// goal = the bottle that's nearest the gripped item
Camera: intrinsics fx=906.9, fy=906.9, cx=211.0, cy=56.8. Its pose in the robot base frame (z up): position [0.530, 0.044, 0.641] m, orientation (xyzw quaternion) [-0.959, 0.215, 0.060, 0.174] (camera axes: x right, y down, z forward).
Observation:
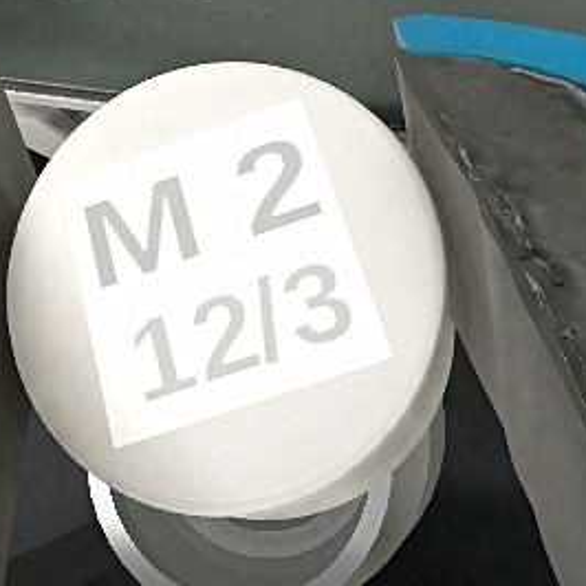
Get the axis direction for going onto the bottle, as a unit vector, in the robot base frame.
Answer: [0.00, 0.00, -1.00]
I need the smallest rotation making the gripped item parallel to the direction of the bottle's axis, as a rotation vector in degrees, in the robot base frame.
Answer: [7, -1, 0]
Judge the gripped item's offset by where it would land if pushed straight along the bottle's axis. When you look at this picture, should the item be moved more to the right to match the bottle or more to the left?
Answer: left
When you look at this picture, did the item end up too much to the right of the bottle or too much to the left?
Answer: right
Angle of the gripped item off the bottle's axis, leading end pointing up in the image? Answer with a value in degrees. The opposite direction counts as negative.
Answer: -7
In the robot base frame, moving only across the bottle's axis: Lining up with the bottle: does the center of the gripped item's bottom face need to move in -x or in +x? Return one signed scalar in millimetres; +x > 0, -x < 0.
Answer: -10
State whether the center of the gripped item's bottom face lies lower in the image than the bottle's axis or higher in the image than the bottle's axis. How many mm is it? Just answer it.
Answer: 14 mm higher
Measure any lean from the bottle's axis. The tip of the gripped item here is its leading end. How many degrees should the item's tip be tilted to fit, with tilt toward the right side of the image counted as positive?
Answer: -2°
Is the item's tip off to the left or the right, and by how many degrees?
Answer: The right, 2°
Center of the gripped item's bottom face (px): (265, 314)
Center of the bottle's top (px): (234, 449)
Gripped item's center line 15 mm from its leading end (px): (239, 289)
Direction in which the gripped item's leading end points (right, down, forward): [0.22, 0.42, 0.88]
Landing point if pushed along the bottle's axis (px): (269, 315)
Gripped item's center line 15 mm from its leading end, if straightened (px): (245, 307)
